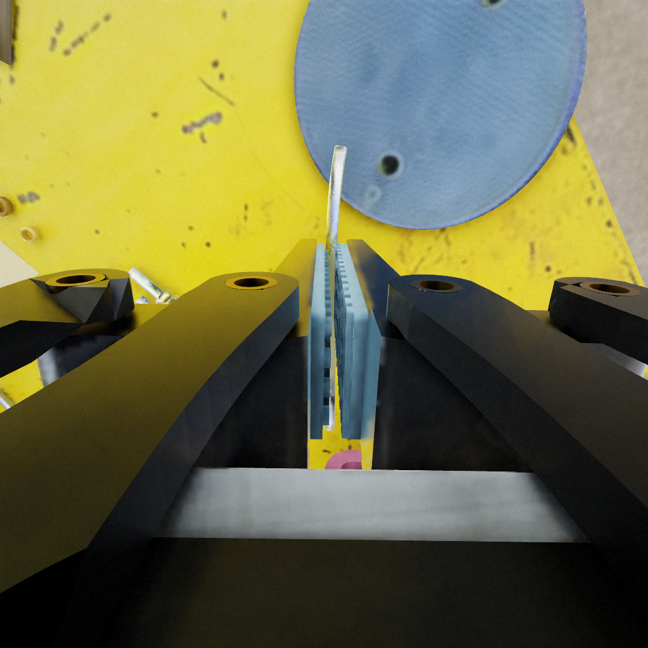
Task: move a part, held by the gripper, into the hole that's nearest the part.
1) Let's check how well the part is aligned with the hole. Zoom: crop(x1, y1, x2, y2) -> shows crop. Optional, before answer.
crop(250, 310, 470, 530)
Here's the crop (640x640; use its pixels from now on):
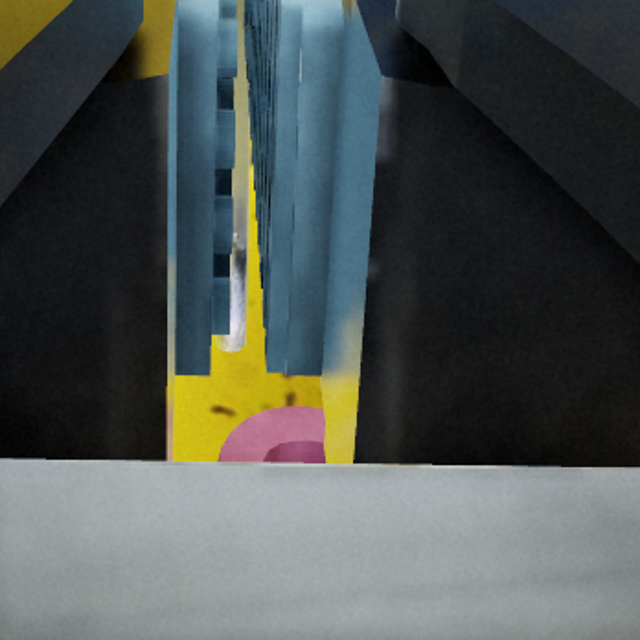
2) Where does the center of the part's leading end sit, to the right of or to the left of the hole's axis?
Left
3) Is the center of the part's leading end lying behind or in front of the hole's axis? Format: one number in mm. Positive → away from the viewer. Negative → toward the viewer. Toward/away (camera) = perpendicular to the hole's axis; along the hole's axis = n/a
4
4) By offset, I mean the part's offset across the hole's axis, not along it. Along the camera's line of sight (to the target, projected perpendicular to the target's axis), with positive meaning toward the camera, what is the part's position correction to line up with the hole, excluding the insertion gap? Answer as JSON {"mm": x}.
{"mm": 4}
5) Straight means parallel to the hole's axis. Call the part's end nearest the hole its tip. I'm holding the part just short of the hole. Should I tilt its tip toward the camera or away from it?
Away from the camera.
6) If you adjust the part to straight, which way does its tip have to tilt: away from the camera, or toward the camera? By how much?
Away from the camera, 10 degrees
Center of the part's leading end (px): [229, 345]
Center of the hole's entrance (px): [305, 466]
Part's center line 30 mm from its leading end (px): [239, 81]
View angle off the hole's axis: 46 deg
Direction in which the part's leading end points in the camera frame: [-0.03, 0.97, 0.26]
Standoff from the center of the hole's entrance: 13 mm
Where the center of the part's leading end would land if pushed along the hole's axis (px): [225, 434]
